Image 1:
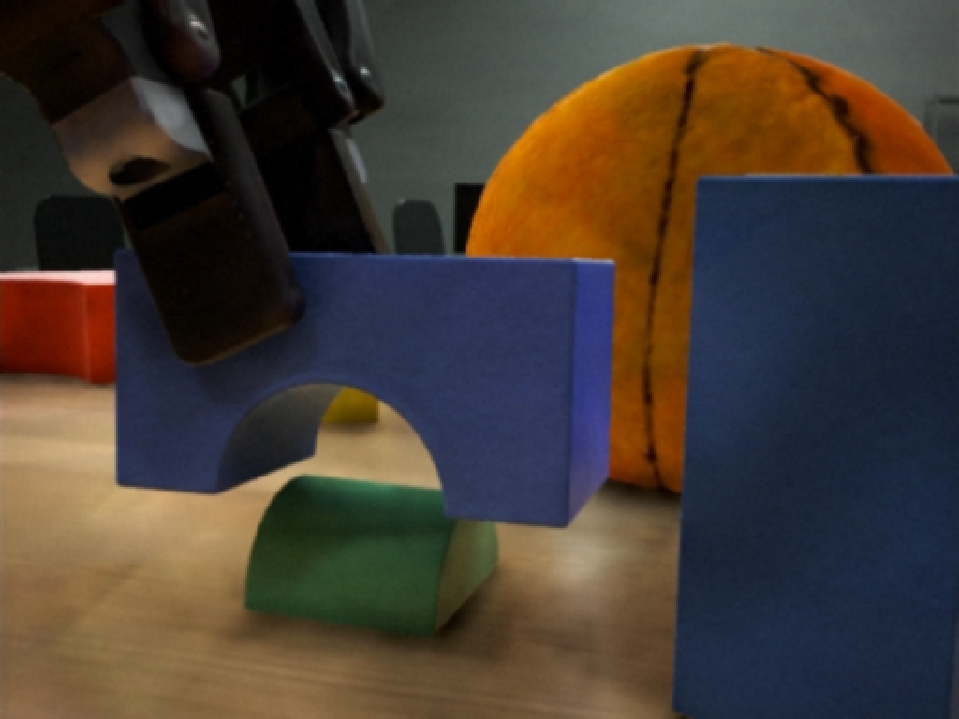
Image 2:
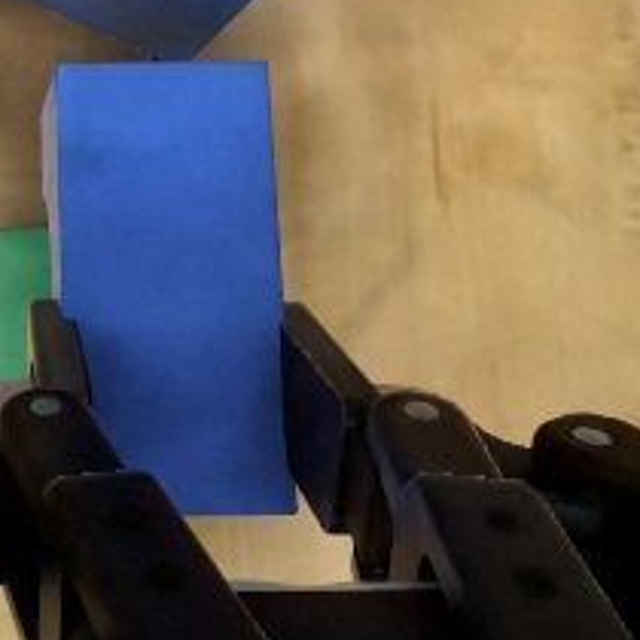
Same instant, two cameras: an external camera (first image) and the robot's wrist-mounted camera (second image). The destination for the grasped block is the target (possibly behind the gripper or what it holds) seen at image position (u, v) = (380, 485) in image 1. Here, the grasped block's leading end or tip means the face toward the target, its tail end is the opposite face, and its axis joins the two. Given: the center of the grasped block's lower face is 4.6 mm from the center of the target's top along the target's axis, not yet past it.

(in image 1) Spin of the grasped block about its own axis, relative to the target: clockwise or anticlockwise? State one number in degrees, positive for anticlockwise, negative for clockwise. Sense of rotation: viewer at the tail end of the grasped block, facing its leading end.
1
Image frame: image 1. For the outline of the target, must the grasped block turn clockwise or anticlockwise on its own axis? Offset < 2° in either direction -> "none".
none
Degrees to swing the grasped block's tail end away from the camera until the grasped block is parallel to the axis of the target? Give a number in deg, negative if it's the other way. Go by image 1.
-4
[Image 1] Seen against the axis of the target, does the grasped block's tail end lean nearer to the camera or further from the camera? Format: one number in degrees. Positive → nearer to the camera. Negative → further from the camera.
-4
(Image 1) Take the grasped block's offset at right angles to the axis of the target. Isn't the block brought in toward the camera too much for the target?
Yes
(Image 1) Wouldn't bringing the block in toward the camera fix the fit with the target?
No
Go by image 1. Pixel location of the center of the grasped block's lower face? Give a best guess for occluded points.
(371, 483)
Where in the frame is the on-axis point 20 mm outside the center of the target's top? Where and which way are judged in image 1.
(379, 378)
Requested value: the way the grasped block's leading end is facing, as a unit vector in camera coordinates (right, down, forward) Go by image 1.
[-0.02, 1.00, 0.09]
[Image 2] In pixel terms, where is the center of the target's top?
(62, 311)
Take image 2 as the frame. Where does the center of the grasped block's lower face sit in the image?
(134, 289)
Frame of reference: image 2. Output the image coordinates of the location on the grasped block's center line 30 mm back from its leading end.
(163, 283)
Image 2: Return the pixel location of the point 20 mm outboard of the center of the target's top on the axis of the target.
(78, 309)
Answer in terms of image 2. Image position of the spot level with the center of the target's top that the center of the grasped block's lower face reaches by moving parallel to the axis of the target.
(129, 290)
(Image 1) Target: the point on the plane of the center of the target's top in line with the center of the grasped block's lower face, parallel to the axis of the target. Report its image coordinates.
(371, 509)
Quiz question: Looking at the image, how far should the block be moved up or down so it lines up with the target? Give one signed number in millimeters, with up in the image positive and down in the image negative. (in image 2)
-4 mm
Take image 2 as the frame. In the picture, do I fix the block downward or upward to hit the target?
Fix it downward in the picture.
